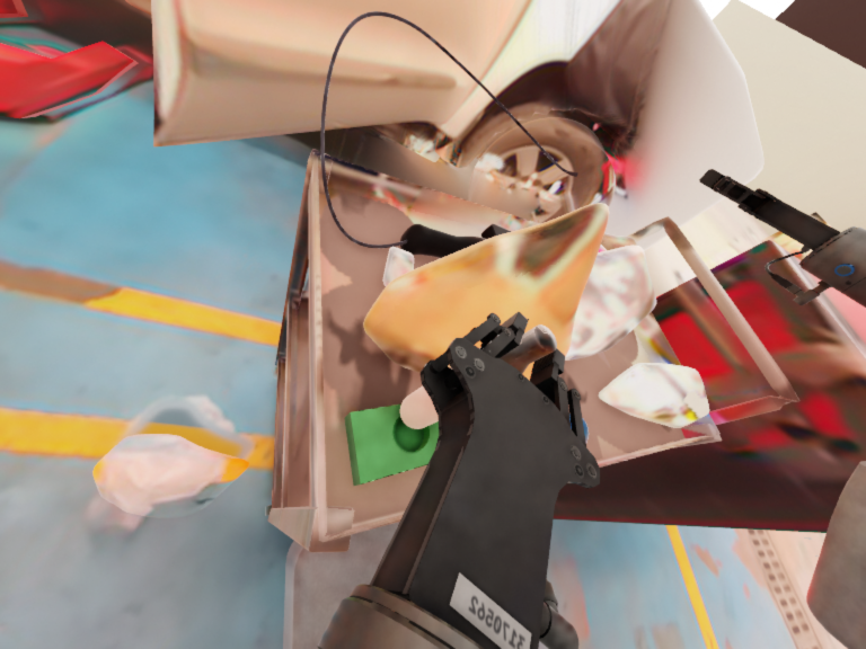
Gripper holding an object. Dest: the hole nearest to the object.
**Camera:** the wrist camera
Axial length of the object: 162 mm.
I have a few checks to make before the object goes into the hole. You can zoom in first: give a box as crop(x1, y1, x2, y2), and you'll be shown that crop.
crop(350, 350, 480, 480)
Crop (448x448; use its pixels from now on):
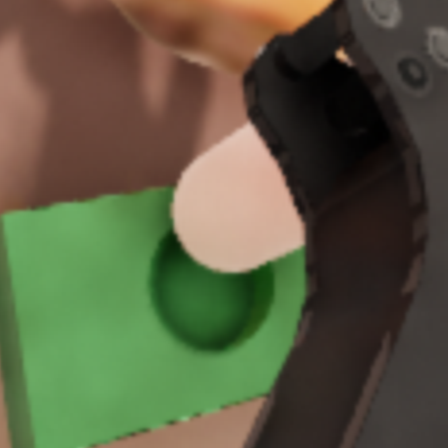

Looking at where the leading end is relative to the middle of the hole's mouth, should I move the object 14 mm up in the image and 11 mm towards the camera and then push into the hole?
Not yet. That move goes the wrong way. Tilt the object's back end 4.6° towards the camera, pivoting on its leading end. Move the object 14 mm down in the image and 11 mm towards the camera. Then slide it straight in.

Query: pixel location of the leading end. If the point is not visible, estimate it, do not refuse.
(224, 213)

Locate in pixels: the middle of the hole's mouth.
(213, 280)

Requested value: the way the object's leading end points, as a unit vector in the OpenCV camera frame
[-0.52, 0.47, 0.71]

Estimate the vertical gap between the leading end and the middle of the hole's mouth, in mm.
1

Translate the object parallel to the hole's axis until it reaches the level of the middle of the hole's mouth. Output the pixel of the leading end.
(222, 214)

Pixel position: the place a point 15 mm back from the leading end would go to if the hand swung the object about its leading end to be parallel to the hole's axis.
(247, 199)
